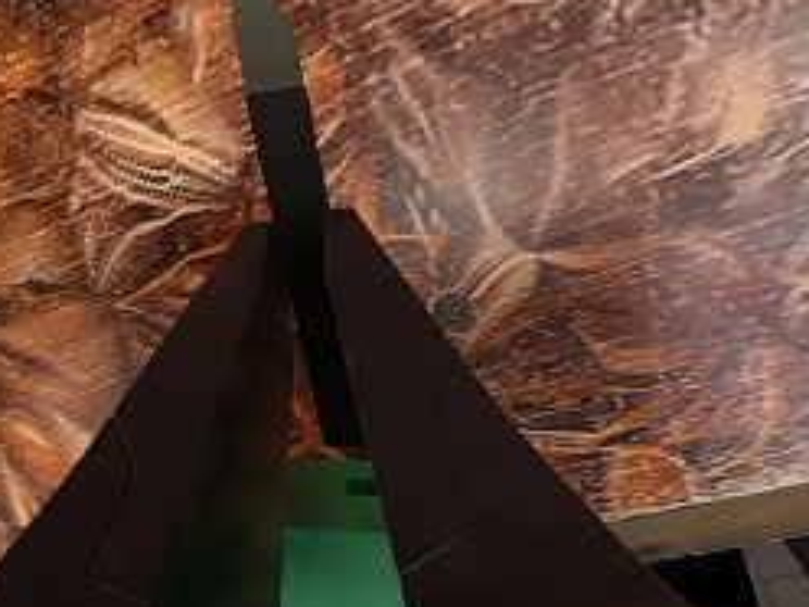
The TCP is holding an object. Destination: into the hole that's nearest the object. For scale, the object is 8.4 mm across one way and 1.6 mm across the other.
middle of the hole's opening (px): (375, 487)
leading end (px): (349, 444)
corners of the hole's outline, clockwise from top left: (348, 478), (405, 480), (402, 497), (344, 494)
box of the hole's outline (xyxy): [344, 478, 405, 497]
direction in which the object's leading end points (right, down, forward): [0.16, 0.91, 0.38]
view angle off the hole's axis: 45 deg
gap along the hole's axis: 10 mm
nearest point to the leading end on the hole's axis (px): (364, 442)
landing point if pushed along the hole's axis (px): (360, 489)

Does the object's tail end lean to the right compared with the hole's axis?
yes

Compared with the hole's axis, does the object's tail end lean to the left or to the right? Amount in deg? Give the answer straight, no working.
right, 2 deg

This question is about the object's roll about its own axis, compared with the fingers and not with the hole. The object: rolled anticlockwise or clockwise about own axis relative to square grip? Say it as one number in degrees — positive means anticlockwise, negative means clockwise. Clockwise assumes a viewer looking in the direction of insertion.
-7
